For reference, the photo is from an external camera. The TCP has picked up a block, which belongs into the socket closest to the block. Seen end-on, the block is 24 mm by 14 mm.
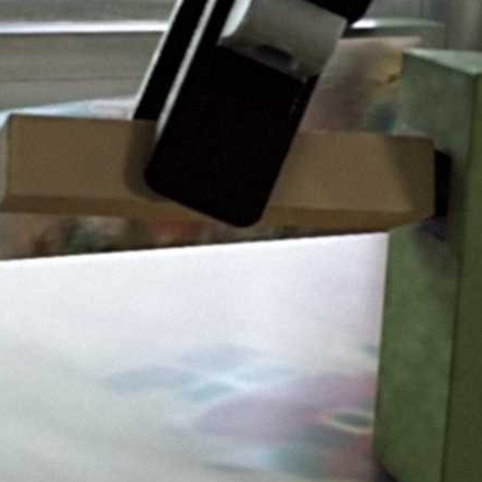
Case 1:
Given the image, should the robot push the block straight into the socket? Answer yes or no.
No. Twist the block 18° clockwise, as seen from its back end. Then guide it straight in.
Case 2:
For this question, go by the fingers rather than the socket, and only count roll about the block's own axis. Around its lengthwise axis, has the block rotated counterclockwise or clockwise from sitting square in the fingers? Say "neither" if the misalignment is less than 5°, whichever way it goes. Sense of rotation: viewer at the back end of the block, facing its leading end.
counterclockwise
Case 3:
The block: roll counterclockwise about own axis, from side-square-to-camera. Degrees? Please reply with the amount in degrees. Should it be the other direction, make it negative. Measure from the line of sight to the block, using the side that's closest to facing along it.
9
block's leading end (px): (413, 185)
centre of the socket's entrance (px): (425, 187)
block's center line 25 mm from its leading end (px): (281, 178)
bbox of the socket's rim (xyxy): [400, 135, 452, 243]
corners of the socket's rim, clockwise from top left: (406, 135), (452, 156), (445, 243), (400, 216)
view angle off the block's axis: 71°
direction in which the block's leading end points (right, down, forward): [0.96, 0.05, 0.26]
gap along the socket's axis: 2.5 mm
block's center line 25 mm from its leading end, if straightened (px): (281, 182)
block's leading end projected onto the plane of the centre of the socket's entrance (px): (425, 185)
